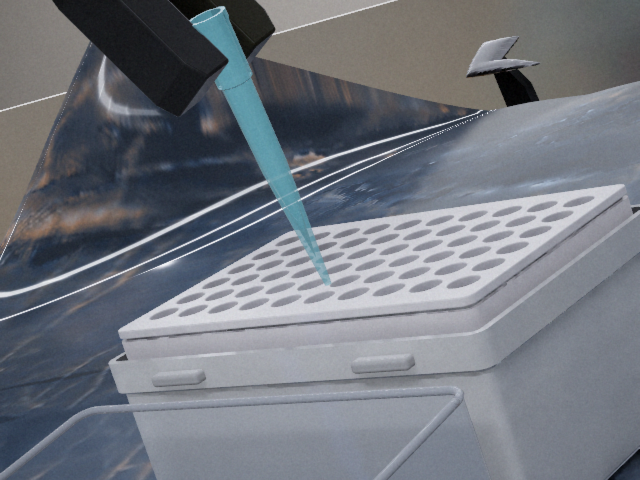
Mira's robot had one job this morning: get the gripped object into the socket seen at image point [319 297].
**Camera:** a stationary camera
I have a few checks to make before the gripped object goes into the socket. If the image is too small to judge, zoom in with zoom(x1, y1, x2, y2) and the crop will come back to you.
zoom(260, 170, 430, 340)
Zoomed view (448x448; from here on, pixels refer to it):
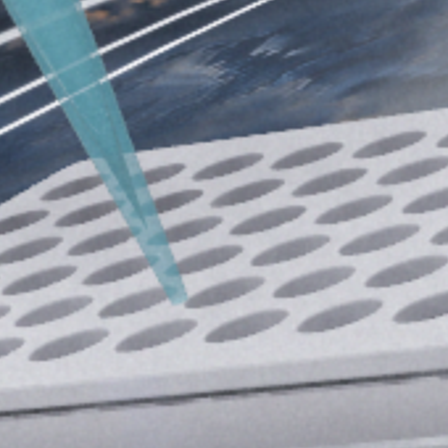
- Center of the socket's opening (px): [155, 334]
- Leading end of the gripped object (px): [179, 300]
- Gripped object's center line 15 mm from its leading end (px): [113, 154]
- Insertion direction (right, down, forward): [0.30, 0.93, 0.20]
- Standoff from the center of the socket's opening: 3.4 mm
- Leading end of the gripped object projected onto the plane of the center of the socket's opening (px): [191, 335]
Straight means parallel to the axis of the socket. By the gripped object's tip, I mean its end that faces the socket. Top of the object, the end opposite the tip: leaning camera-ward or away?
Camera-ward
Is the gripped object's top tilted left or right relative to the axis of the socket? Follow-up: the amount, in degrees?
6° left
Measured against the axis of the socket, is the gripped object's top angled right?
No
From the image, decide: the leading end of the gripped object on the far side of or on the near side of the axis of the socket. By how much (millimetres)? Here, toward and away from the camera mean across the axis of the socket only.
4.5 mm to the near side
